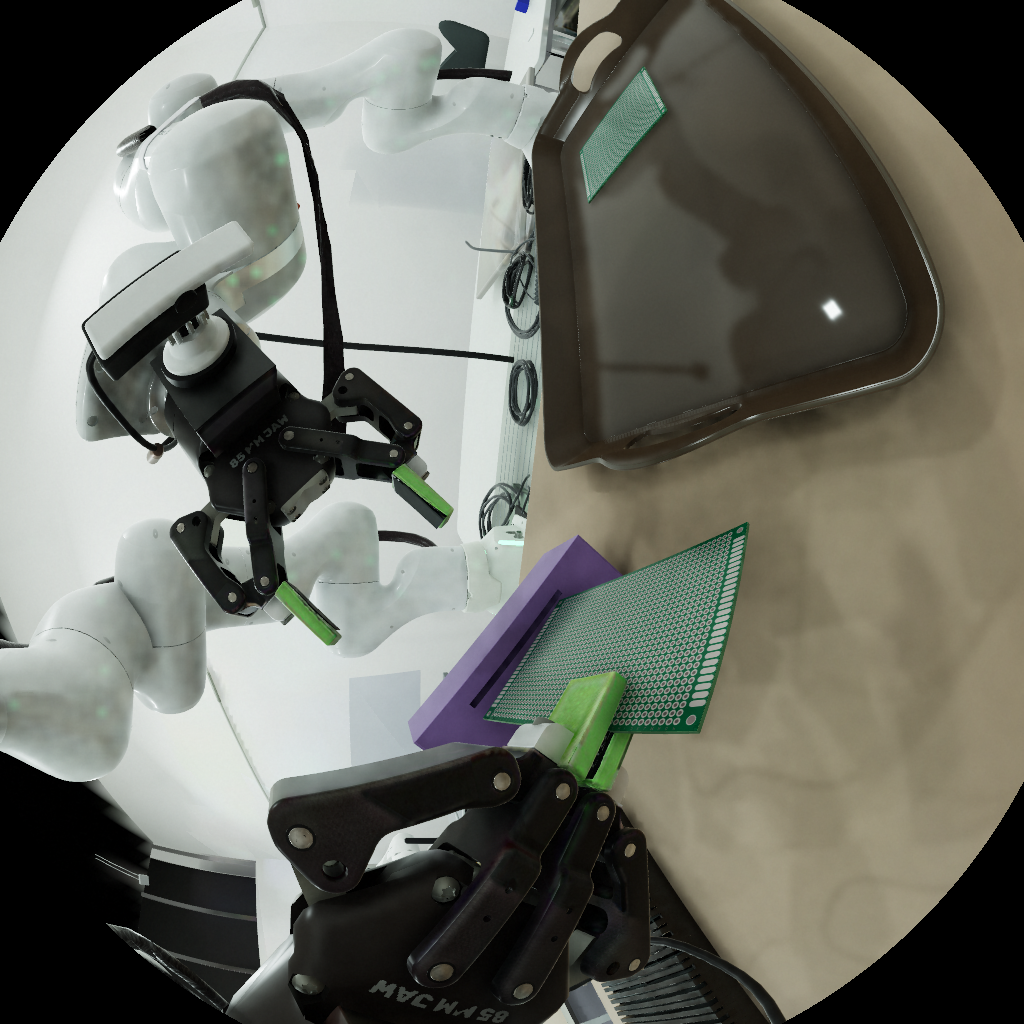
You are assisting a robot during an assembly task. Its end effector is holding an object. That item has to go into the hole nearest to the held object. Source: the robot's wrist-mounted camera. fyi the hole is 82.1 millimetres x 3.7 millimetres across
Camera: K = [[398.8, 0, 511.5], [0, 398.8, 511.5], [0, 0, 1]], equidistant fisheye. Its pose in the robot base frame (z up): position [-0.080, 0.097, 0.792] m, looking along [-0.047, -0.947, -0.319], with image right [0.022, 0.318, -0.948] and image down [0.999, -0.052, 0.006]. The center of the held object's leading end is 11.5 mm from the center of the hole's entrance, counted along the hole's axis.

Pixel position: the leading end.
(525, 656)

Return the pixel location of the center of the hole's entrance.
(518, 647)

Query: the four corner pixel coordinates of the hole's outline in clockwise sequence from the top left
(557, 589), (562, 593), (474, 708), (469, 704)

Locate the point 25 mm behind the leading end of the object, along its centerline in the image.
(553, 651)

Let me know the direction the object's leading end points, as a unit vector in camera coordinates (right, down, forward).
[-0.48, 0.39, 0.79]

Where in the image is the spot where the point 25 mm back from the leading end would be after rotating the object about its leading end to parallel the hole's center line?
(543, 658)

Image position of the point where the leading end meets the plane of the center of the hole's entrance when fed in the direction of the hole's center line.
(518, 655)

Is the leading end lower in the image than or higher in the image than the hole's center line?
Lower

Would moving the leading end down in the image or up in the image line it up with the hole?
Up

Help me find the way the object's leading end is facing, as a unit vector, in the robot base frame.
[0.34, -0.92, 0.21]

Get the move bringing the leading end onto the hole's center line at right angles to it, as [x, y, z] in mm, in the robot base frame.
[-4.4, -1.2, -0.3]

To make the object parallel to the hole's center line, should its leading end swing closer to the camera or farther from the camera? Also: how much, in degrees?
11 degrees farther

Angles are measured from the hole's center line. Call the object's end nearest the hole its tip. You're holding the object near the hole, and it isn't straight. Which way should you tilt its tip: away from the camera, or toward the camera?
away

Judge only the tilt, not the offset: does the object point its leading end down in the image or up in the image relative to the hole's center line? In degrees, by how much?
7 degrees down

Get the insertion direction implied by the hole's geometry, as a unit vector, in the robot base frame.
[0.25, -0.97, 0.00]
